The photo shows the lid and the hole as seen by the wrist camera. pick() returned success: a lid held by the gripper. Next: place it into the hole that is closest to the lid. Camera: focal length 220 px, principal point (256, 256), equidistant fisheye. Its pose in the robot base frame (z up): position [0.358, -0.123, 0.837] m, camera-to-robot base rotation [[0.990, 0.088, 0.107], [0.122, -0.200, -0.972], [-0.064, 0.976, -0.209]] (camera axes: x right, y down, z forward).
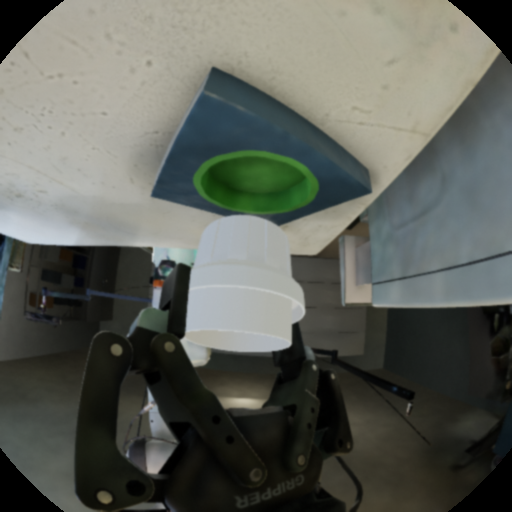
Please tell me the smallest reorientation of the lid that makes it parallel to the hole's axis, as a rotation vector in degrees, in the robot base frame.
[21, 2, 0]

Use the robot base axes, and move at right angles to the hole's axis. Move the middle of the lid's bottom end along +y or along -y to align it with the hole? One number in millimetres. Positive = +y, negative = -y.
32.0

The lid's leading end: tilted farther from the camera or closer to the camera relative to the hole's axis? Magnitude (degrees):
21.3° farther

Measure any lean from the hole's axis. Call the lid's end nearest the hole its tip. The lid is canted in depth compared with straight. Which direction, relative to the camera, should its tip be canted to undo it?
Toward the camera

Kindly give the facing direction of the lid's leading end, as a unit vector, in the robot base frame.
[0.03, -0.36, -0.93]

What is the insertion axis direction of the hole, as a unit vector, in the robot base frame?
[0.00, 0.00, -1.00]

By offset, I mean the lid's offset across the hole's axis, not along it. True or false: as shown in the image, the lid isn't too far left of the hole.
False

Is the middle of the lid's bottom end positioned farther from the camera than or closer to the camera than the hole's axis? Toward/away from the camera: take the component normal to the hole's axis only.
Farther

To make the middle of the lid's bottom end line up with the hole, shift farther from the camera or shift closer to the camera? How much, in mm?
31.9 mm closer
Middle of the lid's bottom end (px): (245, 244)
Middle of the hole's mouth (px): (255, 189)
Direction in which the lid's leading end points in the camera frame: [0.05, -0.83, 0.55]
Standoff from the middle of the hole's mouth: 23.4 mm
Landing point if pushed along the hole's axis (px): (247, 211)
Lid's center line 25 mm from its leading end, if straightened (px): (242, 281)
